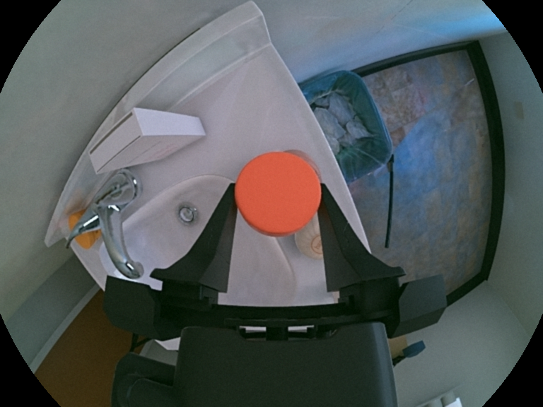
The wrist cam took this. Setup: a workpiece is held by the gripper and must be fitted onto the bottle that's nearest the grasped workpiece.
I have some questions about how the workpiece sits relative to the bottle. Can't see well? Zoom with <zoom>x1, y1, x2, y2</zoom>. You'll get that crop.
<zoom>220, 90, 360, 230</zoom>
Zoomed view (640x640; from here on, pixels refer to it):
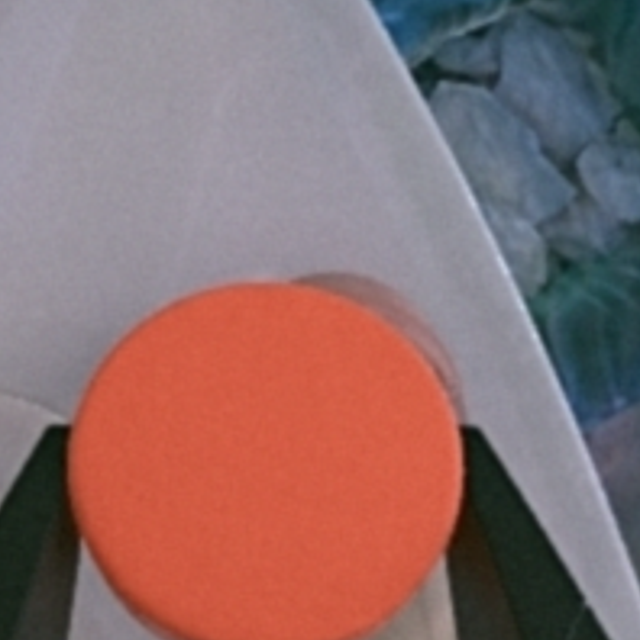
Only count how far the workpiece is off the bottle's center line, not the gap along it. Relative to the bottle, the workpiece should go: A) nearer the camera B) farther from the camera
B
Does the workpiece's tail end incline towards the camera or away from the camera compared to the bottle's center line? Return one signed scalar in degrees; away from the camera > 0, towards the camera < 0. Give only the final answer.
-38
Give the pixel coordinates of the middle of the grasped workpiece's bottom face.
[263, 490]
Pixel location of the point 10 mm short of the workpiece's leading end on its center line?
[265, 470]
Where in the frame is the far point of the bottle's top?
[331, 567]
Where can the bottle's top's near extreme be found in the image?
[346, 316]
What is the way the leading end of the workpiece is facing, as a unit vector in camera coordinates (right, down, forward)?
[0.00, 0.27, 0.96]
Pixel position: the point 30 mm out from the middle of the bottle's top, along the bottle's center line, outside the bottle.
[343, 506]
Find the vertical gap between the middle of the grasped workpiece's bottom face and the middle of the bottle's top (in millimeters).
28.0
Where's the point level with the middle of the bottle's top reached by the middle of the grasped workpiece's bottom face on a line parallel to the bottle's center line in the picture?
[271, 437]
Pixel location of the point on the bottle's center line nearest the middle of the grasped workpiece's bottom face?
[342, 501]
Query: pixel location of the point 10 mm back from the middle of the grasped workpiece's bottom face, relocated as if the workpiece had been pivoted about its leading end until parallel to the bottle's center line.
[259, 514]
